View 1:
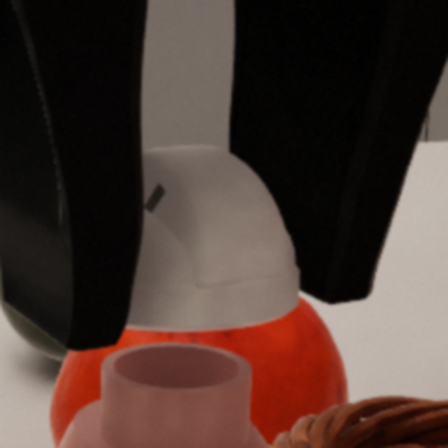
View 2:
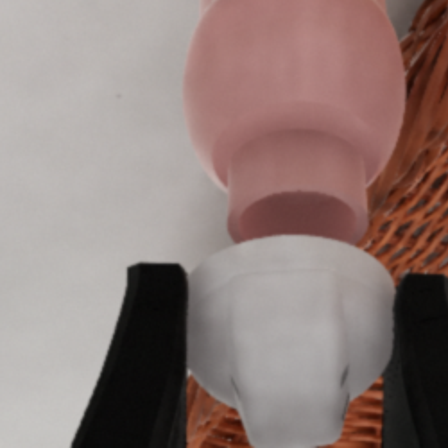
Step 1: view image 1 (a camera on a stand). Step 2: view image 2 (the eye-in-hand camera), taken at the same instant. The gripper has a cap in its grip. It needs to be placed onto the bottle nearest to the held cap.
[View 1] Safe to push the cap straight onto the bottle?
Not yet. Swing the cap's back end 5.3 deg closer to the camera, pivoting on its leading end. Shift the cap 4 mm farther from the camera. Then slide it straight on.
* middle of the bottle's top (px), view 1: (176, 366)
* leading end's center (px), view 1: (182, 307)
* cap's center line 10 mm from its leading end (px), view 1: (182, 226)
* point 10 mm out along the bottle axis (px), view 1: (178, 290)
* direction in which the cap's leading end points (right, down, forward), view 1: [0.02, 0.96, 0.26]
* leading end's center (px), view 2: (287, 297)
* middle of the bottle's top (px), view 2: (297, 225)
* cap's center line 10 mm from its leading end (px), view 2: (290, 364)
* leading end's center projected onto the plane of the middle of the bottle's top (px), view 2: (286, 239)
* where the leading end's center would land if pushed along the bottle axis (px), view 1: (180, 376)

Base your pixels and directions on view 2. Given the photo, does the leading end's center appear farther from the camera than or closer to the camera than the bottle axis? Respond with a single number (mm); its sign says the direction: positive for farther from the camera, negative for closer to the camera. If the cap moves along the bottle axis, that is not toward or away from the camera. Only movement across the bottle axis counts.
3
